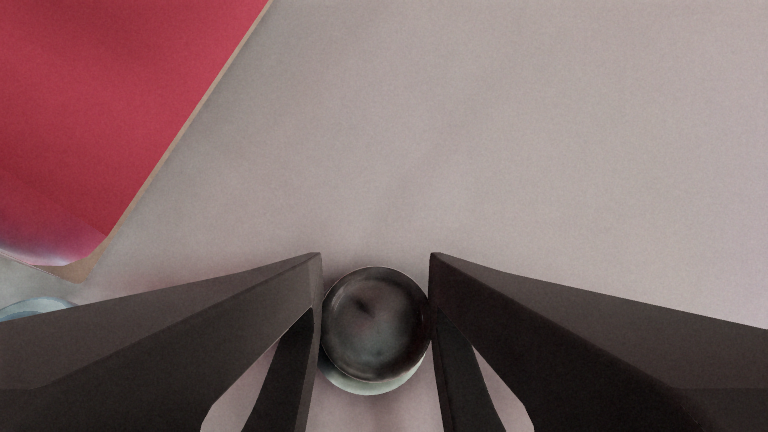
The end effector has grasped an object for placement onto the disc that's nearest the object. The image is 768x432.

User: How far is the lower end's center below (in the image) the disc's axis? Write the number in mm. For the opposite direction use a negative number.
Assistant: -0.8
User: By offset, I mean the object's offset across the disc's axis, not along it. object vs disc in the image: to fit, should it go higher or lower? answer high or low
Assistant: low
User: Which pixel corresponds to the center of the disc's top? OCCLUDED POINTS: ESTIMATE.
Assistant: (368, 328)
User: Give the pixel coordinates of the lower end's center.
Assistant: (375, 322)
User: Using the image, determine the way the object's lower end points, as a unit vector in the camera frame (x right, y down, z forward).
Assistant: [0.00, 0.47, 0.88]
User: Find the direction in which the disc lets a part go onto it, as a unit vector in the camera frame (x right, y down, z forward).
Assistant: [-0.01, 0.43, 0.90]
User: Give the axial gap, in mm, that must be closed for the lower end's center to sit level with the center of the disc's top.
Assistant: Unclear from nearly end-on: roughly 0 to 8 mm. A side view would settle it.
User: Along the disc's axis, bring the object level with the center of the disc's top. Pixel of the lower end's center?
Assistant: (376, 325)
